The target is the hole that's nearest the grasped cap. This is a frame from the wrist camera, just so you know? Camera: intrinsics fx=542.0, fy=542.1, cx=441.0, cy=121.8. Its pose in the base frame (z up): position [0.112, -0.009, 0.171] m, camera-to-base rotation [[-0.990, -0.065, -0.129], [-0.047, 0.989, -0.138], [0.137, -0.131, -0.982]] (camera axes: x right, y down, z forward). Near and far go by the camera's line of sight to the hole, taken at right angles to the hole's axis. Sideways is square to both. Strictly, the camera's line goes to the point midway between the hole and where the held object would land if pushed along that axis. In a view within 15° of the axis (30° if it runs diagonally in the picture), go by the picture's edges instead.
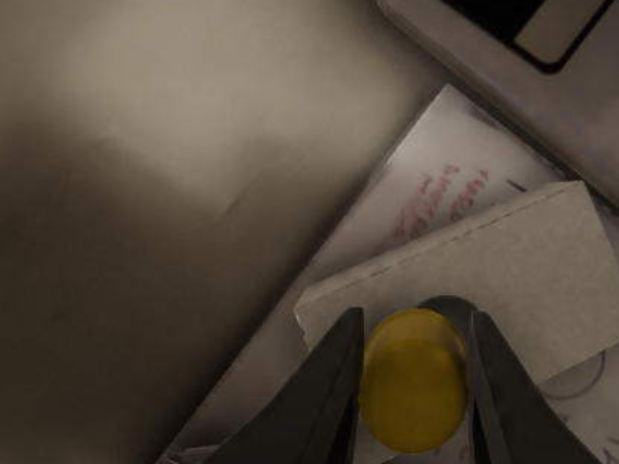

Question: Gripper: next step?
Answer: Swing the grasped cap's back end 6 deg right, pivoting on its leading end. Move the grasped cap 7.2 mm right and 3.8 mm away from the camera. Then guide it straight in.

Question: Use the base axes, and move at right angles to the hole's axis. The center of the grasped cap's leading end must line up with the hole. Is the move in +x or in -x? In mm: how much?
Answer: 8.1 mm -x

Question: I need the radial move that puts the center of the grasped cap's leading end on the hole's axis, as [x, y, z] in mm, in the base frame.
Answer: [-8.1, 0.3, 0.0]

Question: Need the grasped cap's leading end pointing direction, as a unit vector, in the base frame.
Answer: [-0.11, -0.02, -0.99]

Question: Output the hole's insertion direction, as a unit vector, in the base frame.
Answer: [0.00, 0.00, -1.00]

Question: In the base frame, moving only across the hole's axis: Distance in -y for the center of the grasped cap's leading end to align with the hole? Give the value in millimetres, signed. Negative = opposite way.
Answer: -0.3

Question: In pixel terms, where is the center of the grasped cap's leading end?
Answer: [415, 362]

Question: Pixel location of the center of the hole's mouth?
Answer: [445, 346]

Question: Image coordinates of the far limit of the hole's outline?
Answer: [464, 393]

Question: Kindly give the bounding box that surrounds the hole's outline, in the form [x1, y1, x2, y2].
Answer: [395, 295, 493, 398]

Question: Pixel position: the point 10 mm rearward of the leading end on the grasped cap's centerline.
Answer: [414, 379]

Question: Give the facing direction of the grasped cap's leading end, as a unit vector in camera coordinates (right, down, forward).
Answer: [-0.02, 0.12, 0.99]

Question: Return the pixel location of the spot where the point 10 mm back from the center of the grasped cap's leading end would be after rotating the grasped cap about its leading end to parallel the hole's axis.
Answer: [420, 378]

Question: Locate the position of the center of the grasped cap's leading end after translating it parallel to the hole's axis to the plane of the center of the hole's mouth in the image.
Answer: [410, 344]
